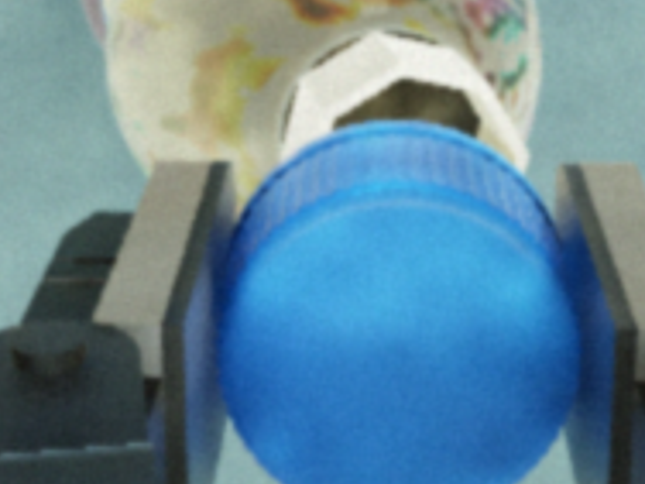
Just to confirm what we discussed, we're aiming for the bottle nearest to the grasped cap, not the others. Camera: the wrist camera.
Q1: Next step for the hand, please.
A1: Tilt the grasped cap's back end 11.0° to the right, pivoting on its leading end. Shift the grasped cap 0.0084 m to the right. Then guide it straight on.
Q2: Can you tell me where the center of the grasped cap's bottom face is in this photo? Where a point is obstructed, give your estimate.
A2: x=394, y=282
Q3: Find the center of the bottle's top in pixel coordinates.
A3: x=415, y=176
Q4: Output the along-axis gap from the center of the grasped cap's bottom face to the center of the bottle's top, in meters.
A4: 0.0288
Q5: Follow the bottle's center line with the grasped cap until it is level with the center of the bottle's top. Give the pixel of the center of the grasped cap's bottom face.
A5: x=337, y=184
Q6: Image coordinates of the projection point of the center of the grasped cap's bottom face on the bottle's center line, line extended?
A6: x=485, y=271
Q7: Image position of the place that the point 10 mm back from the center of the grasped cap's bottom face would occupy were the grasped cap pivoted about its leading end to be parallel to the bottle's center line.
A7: x=419, y=325
